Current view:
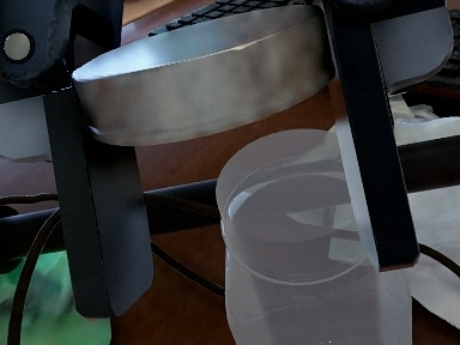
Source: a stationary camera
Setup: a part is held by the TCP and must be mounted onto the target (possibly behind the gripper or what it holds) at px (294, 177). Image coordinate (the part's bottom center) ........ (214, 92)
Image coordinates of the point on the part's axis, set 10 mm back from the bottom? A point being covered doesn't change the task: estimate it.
(200, 38)

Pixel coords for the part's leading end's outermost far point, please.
(217, 66)

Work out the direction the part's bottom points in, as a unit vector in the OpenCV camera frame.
[0.23, 0.92, 0.32]

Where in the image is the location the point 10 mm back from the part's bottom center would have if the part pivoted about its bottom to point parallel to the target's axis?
(202, 42)

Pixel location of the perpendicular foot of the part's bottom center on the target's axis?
(276, 67)

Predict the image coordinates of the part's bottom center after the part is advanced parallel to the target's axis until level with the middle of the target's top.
(243, 201)

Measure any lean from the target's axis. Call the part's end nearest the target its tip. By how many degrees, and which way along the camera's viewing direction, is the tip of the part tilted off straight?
15° toward the camera

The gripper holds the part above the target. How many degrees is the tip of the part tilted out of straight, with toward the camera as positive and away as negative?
+15°

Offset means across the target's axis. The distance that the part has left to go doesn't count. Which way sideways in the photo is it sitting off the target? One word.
left

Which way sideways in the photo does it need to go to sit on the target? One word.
right

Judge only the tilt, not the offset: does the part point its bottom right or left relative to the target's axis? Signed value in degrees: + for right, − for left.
2

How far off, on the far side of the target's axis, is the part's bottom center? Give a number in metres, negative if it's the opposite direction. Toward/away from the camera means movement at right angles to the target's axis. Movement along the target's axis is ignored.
-0.0044
